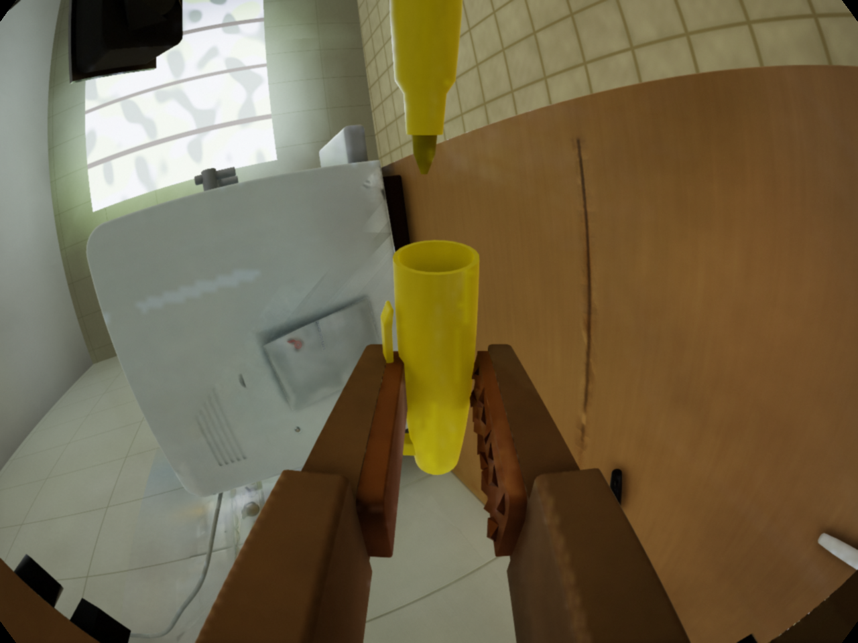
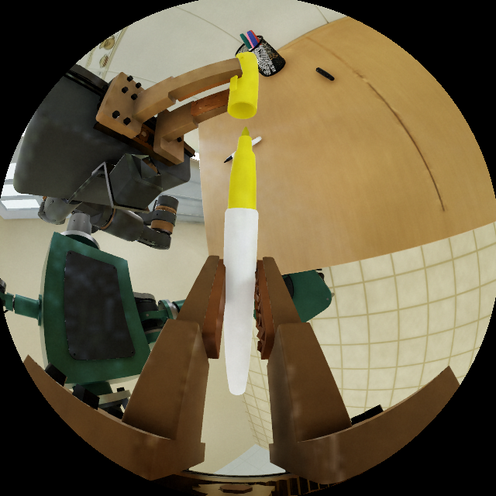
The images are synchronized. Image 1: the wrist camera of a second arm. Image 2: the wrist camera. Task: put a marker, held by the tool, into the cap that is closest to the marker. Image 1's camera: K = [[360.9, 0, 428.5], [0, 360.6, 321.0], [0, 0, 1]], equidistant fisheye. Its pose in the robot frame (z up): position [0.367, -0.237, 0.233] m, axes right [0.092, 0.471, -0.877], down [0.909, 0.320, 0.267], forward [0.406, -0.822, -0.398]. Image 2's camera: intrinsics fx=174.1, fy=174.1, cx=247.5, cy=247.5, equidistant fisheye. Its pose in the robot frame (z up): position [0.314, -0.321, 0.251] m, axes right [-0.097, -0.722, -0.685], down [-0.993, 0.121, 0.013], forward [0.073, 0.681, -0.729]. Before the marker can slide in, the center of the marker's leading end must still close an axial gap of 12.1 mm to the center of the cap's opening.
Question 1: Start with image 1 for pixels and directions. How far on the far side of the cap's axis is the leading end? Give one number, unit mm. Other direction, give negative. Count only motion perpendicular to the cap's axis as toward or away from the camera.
+2.9

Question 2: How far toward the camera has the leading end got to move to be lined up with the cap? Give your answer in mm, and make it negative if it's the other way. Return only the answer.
+2.9

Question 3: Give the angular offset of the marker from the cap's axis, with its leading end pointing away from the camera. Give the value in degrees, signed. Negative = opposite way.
0

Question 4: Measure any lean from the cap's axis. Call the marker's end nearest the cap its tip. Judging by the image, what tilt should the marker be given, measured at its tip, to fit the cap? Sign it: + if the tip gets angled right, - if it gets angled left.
2°
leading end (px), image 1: [424, 173]
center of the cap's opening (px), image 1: [436, 255]
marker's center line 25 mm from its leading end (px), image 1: [425, 8]
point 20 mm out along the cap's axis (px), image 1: [434, 121]
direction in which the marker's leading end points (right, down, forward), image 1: [-0.01, 0.83, 0.55]
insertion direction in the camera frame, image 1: [0.02, 0.83, 0.56]
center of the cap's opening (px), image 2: [242, 110]
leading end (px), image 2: [245, 127]
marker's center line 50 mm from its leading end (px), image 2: [240, 249]
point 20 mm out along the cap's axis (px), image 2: [238, 144]
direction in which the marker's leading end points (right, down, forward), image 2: [0.04, -1.00, -0.07]
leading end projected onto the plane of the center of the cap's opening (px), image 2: [247, 107]
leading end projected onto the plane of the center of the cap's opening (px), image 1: [425, 248]

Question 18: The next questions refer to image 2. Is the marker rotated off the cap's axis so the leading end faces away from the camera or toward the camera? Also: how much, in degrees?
toward, 1°

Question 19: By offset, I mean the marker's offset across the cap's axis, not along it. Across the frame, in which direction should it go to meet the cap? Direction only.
left

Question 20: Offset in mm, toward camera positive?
2.4 mm

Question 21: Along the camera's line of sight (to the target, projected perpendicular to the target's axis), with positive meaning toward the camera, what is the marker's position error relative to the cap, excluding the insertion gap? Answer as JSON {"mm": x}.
{"mm": 2.4}
